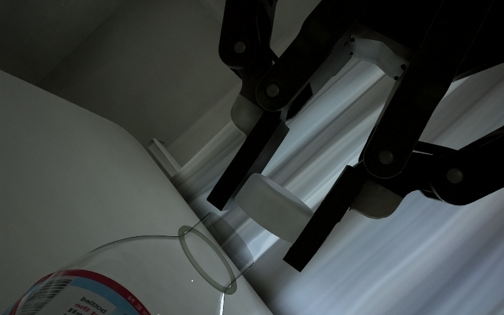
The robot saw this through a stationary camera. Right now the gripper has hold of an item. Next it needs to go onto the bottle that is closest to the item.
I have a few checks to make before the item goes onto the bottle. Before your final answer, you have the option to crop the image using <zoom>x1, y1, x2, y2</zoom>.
<zoom>170, 150, 320, 300</zoom>
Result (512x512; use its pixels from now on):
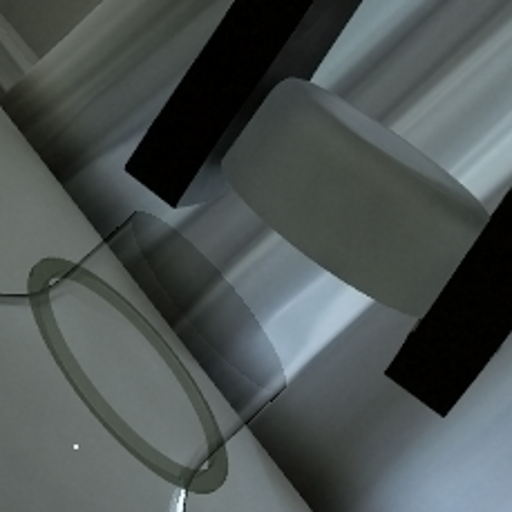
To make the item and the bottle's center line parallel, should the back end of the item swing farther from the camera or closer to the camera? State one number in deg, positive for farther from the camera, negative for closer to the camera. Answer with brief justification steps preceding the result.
If it were straight, the item would be seen about 83° from end-on
It's seen about 78° from end-on
Its back end leans 83 - 78 = 5° closer to the camera, so its leading end points farther from the camera
=> 5
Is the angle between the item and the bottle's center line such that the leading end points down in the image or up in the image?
Down
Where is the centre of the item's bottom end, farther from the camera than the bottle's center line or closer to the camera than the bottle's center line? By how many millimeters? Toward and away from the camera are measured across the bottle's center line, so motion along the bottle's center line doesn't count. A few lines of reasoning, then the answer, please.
Leading end at [328, 234], bottle at [209, 298]
Gap along the axis ≈ 11.7 mm
Pushed straight on, it lands at [247, 307]
Its miss has a component of 23.6 px farther from the camera
Scale that way ≈ 2.24 px/mm
Offset = 23.6 / 2.24 = 10.5 mm
=> Farther, 10.5 mm
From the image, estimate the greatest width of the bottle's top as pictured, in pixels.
233 px
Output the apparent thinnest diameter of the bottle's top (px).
56 px
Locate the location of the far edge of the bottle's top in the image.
[229, 282]
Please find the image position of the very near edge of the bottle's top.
[185, 317]
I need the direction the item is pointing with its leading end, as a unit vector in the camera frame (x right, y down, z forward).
[-0.56, 0.82, 0.08]
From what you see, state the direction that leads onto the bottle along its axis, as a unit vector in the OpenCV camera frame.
[-0.74, 0.67, 0.03]
